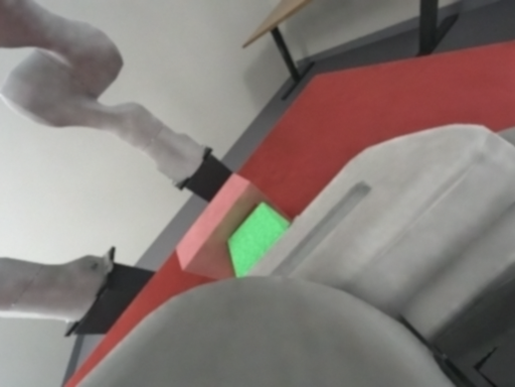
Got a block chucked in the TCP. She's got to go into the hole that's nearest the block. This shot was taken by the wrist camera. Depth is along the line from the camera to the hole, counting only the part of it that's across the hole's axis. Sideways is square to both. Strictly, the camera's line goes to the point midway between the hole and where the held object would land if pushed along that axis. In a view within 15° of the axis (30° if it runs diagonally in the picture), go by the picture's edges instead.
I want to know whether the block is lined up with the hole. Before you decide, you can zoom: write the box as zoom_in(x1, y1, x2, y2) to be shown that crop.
zoom_in(190, 160, 300, 270)
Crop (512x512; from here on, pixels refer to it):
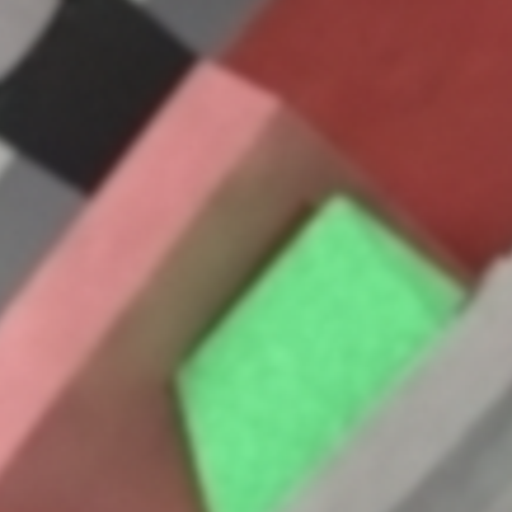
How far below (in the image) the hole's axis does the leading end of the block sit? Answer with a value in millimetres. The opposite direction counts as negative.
-4
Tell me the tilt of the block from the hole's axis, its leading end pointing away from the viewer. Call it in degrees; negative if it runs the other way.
8.9
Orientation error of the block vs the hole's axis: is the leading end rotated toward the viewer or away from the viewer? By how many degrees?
Away, 8.9 degrees
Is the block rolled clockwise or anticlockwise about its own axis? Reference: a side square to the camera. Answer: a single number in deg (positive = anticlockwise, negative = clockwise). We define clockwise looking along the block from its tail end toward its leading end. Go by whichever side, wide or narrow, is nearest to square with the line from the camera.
21.1
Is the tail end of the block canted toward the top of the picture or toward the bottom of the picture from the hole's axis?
Down
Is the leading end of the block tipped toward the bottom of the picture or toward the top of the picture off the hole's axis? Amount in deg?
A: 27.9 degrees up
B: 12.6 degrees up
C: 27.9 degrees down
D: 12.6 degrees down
B
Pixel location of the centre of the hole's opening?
[307, 335]
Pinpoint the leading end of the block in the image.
[337, 339]
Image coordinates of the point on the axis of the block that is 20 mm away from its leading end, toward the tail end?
[367, 391]
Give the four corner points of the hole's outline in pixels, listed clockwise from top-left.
[308, 190], [429, 289], [307, 459], [158, 392]
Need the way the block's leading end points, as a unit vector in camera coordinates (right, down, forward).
[-0.31, -0.38, 0.87]
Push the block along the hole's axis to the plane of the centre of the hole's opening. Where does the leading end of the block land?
[313, 318]
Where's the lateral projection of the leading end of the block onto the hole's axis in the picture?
[331, 357]
